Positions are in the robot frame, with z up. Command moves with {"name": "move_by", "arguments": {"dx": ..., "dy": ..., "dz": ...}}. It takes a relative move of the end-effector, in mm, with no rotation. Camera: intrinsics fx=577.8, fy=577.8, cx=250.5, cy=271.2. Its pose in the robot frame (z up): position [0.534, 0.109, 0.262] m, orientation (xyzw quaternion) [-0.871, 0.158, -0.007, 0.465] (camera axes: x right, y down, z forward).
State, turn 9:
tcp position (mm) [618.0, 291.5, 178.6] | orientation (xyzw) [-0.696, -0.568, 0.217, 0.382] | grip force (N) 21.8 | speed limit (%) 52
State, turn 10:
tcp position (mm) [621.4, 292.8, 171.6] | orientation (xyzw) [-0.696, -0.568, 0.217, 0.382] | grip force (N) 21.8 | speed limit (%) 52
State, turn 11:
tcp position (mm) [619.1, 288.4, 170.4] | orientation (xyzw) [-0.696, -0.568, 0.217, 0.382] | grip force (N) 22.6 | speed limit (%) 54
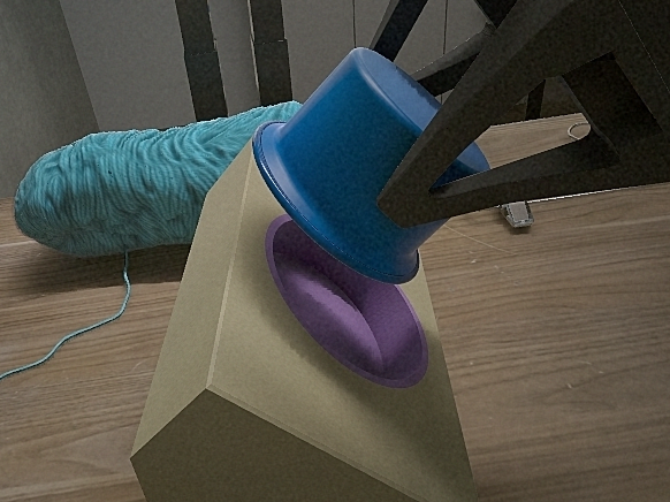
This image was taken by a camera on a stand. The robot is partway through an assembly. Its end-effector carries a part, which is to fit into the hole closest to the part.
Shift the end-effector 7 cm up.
{"name": "move_by", "arguments": {"dx": 0.0, "dy": 0.0, "dz": 70.0}}

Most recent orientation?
[-0.696, -0.568, 0.217, 0.382]
